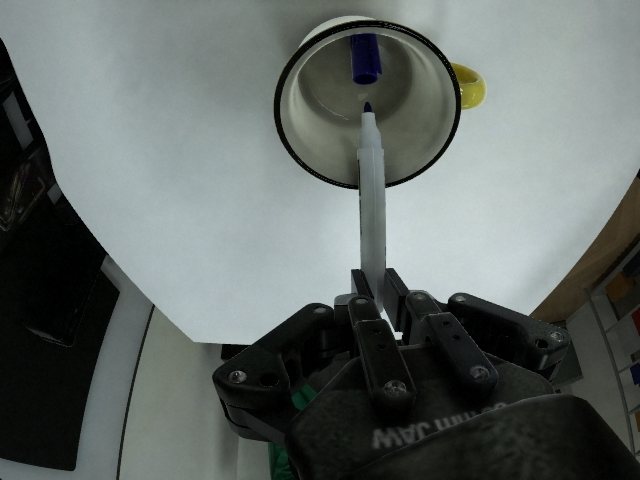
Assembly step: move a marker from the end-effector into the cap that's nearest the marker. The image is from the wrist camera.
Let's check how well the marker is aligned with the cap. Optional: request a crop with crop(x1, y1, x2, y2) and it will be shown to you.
crop(300, 30, 410, 140)
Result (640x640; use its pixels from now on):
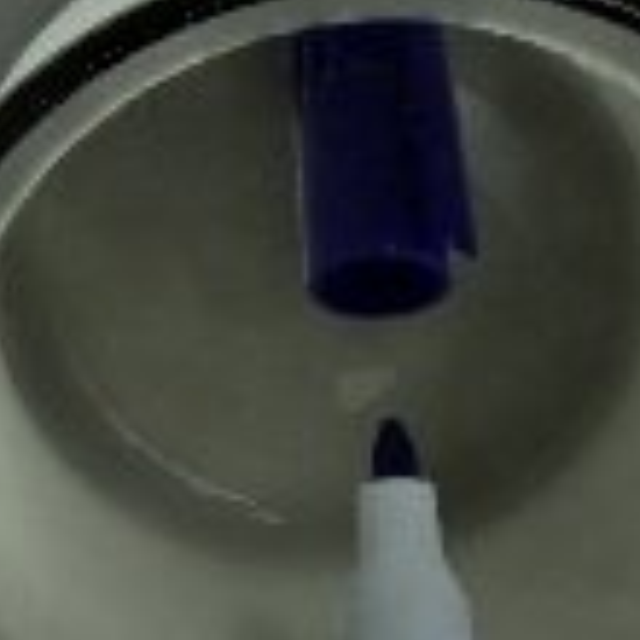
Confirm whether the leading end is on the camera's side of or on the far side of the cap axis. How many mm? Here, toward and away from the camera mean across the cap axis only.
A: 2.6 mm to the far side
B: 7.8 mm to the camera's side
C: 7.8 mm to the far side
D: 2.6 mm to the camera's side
B
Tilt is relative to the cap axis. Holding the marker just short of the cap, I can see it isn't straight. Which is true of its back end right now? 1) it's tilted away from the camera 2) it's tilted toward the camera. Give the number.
1
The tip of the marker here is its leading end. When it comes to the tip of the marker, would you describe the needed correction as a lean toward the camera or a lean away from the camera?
Away
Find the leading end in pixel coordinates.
(391, 417)
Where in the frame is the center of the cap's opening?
(379, 287)
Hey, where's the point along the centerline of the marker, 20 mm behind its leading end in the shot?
(404, 611)
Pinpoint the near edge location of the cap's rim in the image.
(376, 256)
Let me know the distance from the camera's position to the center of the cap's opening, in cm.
18.6 cm
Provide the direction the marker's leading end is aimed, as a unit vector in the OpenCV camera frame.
[-0.04, -0.99, -0.15]
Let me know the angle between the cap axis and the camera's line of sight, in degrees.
60°
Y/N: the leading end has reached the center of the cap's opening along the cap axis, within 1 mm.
no
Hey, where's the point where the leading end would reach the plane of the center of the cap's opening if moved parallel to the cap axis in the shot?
(376, 251)
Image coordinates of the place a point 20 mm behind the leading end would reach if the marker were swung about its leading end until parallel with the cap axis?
(405, 605)
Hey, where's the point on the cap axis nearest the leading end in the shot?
(393, 449)
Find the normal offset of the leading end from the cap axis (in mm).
7.8 mm
